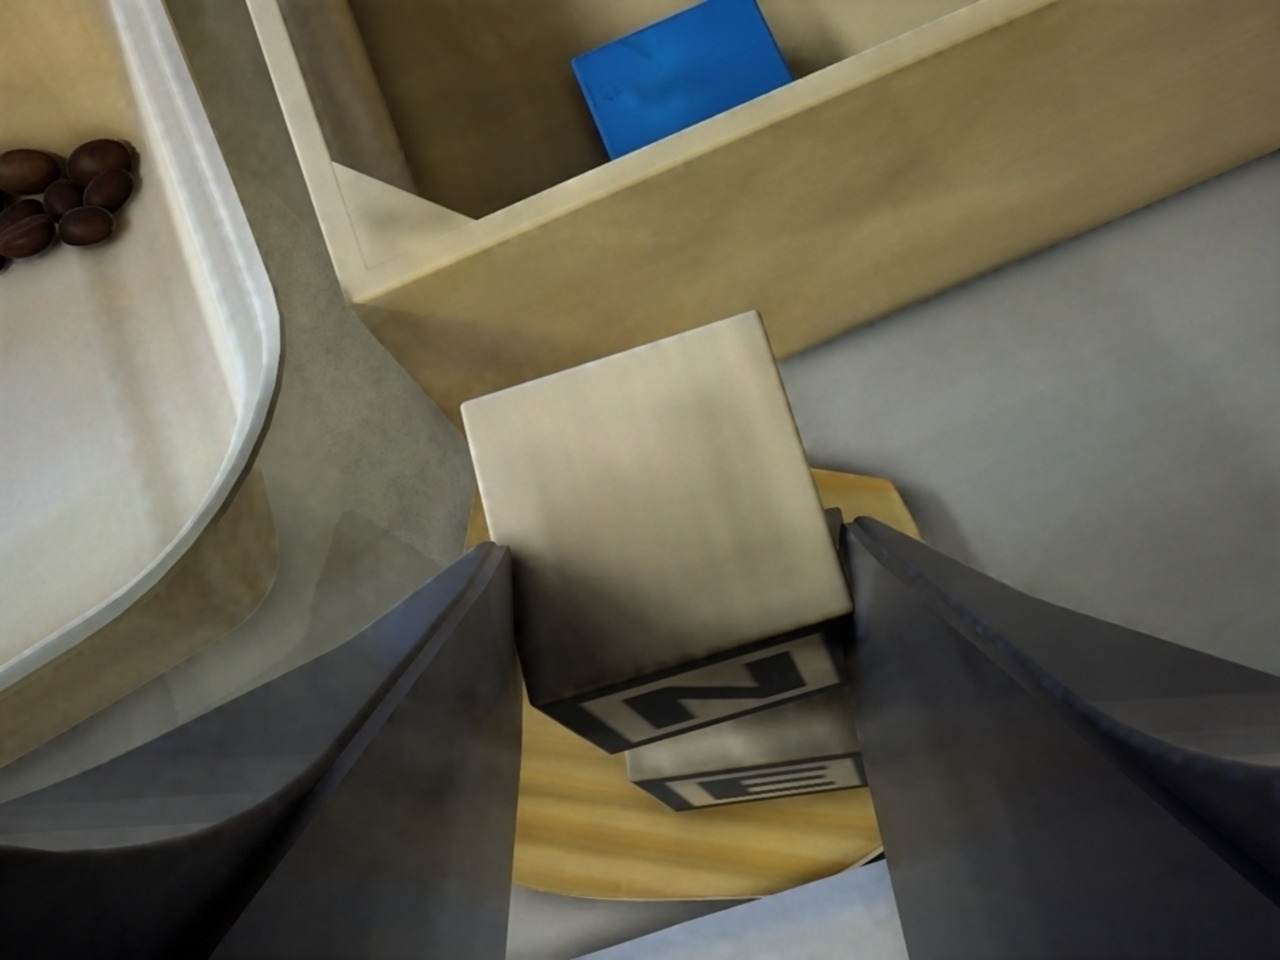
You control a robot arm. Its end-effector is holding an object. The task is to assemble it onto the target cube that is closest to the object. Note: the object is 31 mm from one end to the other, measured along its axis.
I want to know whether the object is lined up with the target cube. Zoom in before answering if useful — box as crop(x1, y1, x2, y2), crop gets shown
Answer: crop(350, 370, 940, 960)
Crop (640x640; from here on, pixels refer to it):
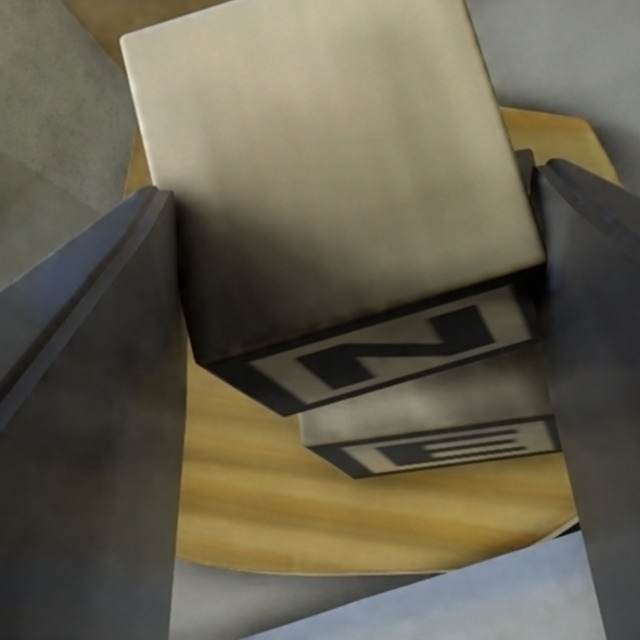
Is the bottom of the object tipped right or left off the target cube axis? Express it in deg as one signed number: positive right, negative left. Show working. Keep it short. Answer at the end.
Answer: Bottom at [383, 234]
30 mm back along its center line: [328, 143]
If it were straight, that would be at [325, 143]
The difference has a component of 2.2 px right
At about 12.14 px/mm, that's 2.2 / 12.14 = 0.2 mm
Its back end leans asin(0.2 / 30) = 0° that way
Answer: 0
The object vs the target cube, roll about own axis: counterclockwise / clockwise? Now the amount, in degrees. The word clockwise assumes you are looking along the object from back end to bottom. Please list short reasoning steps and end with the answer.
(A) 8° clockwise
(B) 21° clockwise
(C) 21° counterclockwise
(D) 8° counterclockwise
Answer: Across its bottom, its midline runs from [244, 277] to [524, 191]
Matched to the target cube, that would run from [241, 257] to [529, 212]
So it's rolled about 8° counterclockwise
Answer: D
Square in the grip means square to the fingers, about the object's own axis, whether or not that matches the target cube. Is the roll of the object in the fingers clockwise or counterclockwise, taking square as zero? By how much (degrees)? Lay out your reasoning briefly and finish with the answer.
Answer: Across its bottom, its midline runs from [244, 277] to [524, 191]
Square in the fingers, that would run from [240, 250] to [530, 219]
So it's rolled about 11° counterclockwise
Answer: counterclockwise, 11°
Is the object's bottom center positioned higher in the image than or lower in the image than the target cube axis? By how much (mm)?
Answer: higher, 2.7 mm
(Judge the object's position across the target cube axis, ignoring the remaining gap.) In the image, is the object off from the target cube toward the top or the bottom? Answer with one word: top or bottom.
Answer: top
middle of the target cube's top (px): [417, 294]
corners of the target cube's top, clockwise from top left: [272, 187], [532, 145], [576, 411], [298, 449]
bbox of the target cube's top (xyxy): [272, 145, 576, 449]
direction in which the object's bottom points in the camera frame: [0.19, 0.32, 0.93]
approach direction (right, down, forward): [0.20, 0.31, 0.93]
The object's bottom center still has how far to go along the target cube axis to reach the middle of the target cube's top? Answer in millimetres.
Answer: Unclear when looking along the axis: about 5 to 23 mm. A side view would settle it.
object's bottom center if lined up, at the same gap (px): [396, 261]
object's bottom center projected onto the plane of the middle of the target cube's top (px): [405, 270]
